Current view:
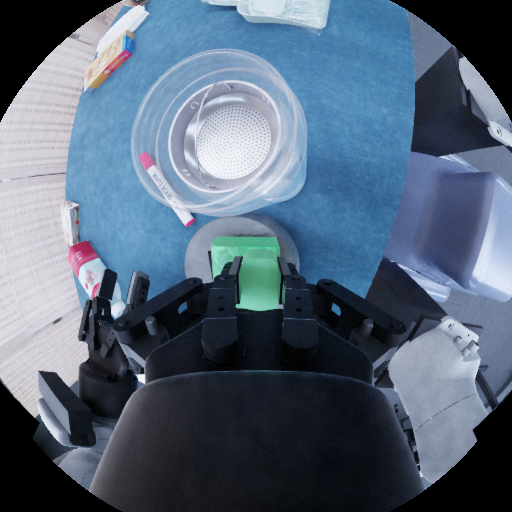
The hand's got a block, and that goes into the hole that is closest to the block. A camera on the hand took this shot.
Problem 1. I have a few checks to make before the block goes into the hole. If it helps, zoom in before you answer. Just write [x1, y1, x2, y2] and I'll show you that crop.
[160, 190, 320, 350]
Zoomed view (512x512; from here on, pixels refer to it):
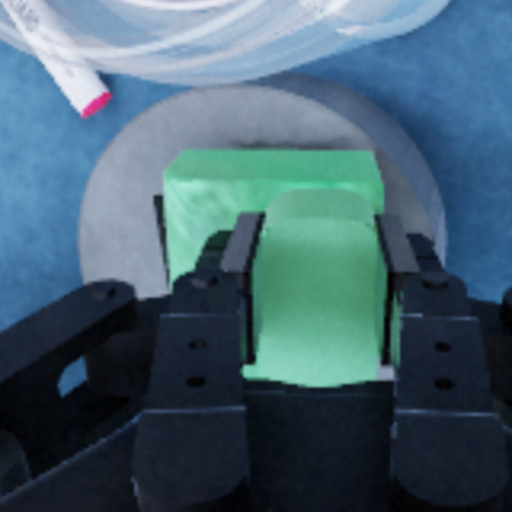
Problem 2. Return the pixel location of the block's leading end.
(277, 246)
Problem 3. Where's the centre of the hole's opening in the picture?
(242, 281)
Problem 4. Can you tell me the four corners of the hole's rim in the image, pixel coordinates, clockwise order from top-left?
(152, 194), (317, 190), (333, 365), (180, 355)
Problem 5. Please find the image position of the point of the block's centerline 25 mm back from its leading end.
(271, 278)
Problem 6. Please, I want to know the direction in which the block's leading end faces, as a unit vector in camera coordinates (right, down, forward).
[0.02, -0.31, 0.95]
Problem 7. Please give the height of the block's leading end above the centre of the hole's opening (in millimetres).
12 mm
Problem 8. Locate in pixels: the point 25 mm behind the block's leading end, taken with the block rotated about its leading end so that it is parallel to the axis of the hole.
(253, 276)
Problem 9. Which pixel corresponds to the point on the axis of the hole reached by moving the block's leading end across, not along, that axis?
(230, 295)
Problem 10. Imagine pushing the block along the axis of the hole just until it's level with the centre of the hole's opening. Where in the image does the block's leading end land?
(287, 233)
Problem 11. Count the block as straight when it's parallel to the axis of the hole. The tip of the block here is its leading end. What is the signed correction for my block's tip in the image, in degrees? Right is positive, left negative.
13°
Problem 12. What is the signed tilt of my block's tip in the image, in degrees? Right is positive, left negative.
-13°
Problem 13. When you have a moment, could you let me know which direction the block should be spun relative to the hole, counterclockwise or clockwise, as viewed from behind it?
Counterclockwise
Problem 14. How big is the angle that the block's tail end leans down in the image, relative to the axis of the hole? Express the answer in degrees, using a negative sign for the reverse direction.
0
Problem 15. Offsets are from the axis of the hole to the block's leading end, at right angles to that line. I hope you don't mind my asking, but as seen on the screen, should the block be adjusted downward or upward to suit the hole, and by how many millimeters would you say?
Downward, 20 mm
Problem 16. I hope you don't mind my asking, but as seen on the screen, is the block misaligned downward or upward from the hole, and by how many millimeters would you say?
Upward, 20 mm
